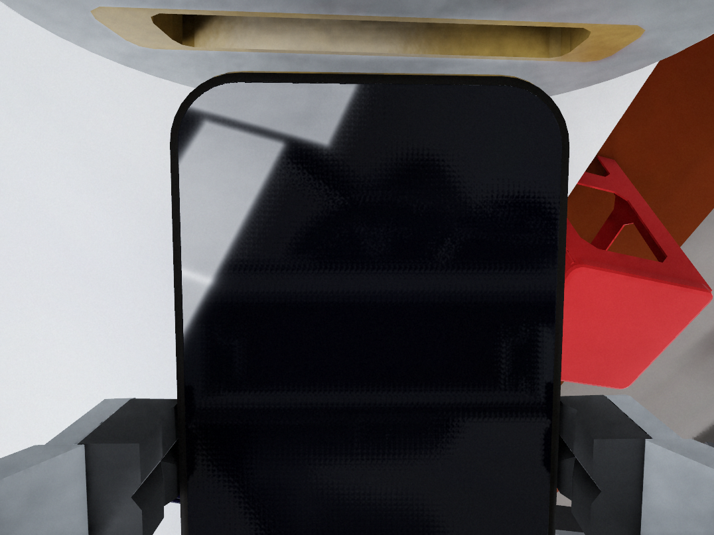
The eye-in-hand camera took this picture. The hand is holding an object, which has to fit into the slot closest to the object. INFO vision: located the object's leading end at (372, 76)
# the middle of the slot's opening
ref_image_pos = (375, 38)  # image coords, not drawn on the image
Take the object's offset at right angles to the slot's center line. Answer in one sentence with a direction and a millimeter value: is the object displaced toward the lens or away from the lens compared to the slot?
It is displaced 1.5 mm away from the lens.
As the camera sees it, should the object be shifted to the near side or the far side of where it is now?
the near side
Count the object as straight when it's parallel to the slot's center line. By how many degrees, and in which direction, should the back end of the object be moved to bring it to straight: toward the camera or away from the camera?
3°, toward the camera
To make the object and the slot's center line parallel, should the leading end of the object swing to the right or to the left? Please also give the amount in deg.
0 degrees
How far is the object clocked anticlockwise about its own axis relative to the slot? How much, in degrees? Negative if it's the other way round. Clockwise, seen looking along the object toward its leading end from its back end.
1
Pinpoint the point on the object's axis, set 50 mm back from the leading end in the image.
(371, 340)
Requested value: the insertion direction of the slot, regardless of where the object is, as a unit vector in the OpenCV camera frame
[0.01, -1.00, -0.01]
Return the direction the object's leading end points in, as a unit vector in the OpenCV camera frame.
[0.01, -1.00, -0.07]
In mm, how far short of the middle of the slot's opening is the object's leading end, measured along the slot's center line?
6.4 mm
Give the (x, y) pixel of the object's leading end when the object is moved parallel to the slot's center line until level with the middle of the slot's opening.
(373, 41)
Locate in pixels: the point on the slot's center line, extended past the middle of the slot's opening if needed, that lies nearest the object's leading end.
(375, 74)
